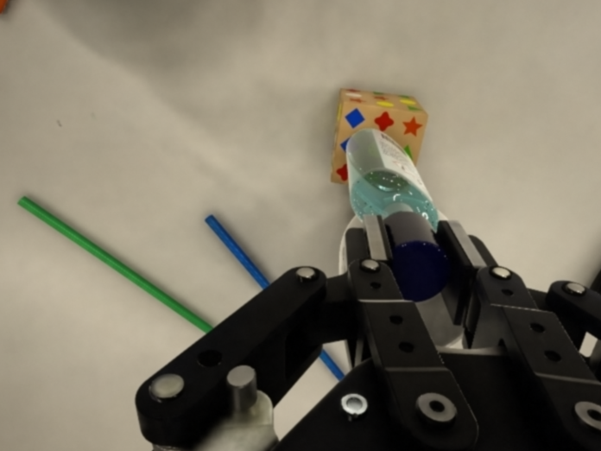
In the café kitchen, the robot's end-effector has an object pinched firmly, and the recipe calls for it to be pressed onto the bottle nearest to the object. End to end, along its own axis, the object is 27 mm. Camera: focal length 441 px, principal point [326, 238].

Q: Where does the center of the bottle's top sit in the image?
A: [397, 217]
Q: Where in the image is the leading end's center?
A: [403, 238]
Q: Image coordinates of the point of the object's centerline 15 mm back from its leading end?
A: [409, 257]
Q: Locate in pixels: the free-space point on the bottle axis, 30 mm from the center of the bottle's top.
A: [407, 248]
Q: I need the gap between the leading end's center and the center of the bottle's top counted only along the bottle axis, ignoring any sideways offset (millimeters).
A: 32
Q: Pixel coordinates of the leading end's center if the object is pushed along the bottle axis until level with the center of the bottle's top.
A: [393, 206]
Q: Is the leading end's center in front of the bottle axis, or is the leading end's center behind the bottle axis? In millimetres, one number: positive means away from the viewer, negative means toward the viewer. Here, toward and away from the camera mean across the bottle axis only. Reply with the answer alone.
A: -6
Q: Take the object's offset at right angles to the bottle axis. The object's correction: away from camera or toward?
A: Away from the camera.
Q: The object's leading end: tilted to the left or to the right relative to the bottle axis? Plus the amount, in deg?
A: 1° left
